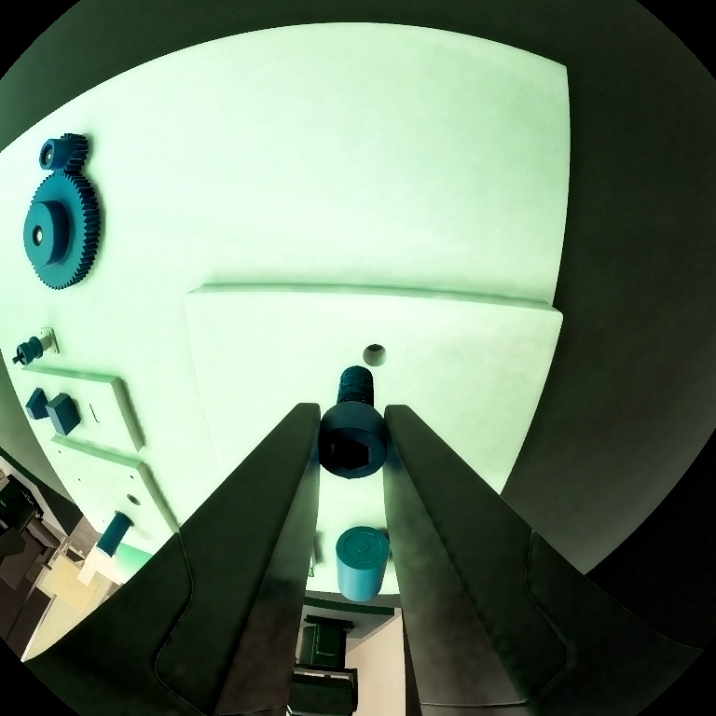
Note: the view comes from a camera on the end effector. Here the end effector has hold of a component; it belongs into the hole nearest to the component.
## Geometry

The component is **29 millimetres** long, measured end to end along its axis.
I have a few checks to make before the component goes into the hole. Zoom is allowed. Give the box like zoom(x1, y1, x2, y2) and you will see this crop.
zoom(260, 230, 460, 430)
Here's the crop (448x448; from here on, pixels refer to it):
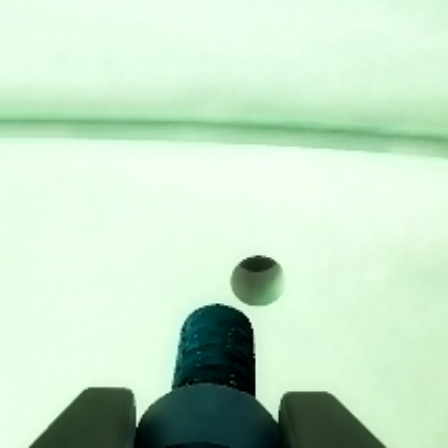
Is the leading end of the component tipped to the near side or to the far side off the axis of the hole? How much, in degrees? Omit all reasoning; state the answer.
Near side, 0.2 degrees
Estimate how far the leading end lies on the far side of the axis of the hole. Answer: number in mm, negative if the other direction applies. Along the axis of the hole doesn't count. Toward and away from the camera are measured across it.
-9.6
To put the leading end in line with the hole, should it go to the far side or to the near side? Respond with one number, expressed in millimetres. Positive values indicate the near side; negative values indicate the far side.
-9.6
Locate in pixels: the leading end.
[217, 333]
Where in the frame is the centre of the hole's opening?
[258, 281]
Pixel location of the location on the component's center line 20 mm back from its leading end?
[207, 443]
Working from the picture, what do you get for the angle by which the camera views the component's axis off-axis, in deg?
29.2 degrees
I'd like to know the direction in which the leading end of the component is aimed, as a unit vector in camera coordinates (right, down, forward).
[0.04, -0.43, 0.90]
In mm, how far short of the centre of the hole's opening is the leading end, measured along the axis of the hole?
35.0 mm
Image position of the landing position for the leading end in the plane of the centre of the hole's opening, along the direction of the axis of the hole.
[224, 226]
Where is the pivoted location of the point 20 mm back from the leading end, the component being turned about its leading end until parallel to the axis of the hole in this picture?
[210, 442]
